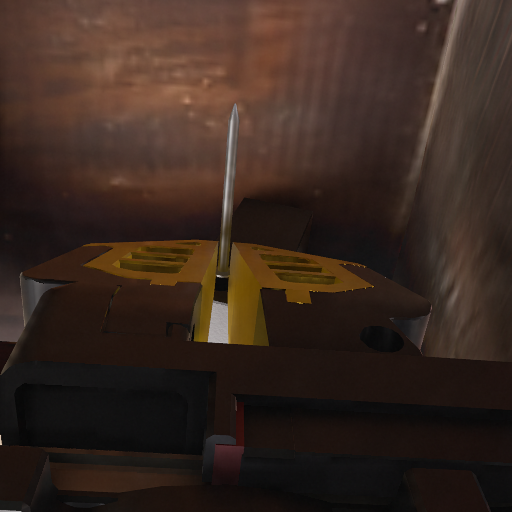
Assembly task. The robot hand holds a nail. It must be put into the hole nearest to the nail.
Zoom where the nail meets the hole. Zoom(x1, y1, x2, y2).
zoom(120, 150, 350, 380)
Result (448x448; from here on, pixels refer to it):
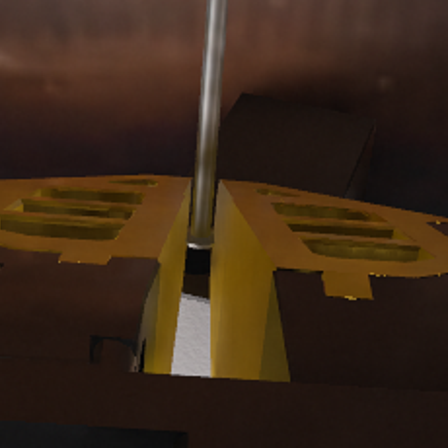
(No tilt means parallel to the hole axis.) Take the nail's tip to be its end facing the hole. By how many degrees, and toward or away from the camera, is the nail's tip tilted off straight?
6.1 degrees, toward the camera.
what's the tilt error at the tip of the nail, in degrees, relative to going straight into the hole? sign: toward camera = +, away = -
+6.1°
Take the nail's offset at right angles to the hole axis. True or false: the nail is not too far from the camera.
True
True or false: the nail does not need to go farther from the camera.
False
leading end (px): (200, 238)
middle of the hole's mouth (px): (195, 261)
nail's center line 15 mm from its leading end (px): (208, 131)
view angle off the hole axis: 54.5°
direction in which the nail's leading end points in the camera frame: [-0.09, 0.89, 0.45]
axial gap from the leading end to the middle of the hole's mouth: 0.0075 m
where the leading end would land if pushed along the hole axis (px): (196, 286)
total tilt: 6.1°
